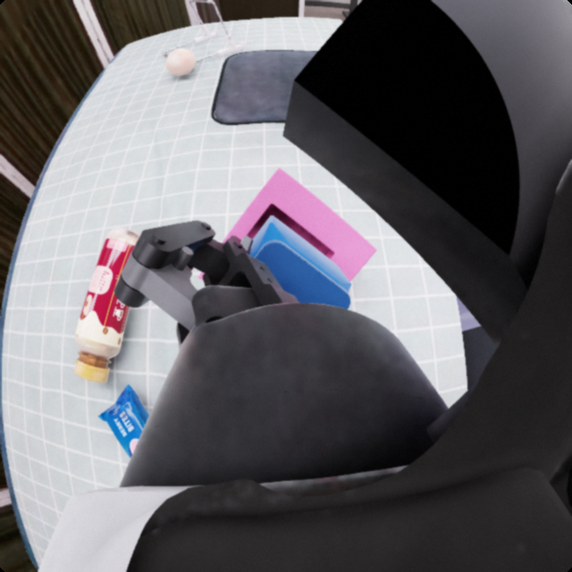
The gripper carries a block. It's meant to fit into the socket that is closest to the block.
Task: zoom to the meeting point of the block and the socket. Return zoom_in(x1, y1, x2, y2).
zoom_in(130, 170, 360, 400)
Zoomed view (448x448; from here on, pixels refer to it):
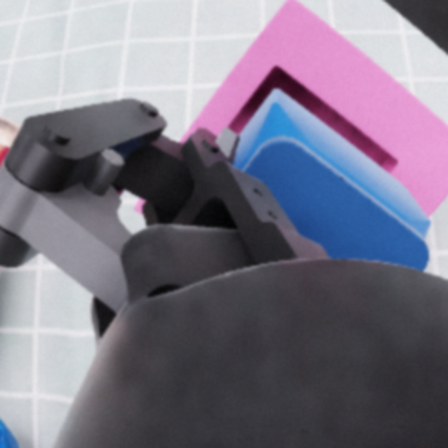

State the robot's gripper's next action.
Shift the block 3.9 mm to the near side. Then push it straight in.

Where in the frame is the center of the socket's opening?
[290, 175]

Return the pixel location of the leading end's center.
[292, 202]

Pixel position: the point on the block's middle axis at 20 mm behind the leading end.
[293, 221]

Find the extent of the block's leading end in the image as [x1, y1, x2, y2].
[178, 86, 406, 304]

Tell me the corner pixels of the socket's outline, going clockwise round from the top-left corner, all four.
[275, 64], [399, 161], [303, 275], [180, 191]

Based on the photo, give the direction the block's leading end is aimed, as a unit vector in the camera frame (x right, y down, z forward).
[-0.04, -0.36, 0.93]

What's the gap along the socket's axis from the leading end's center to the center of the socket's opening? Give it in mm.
Unclear from this far: probably 15 to 38 mm. A closer look would help.

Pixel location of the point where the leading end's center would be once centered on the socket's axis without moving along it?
[292, 192]

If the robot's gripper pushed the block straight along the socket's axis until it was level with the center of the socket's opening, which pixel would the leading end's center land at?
[289, 185]

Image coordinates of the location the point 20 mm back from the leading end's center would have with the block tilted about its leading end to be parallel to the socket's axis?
[294, 221]
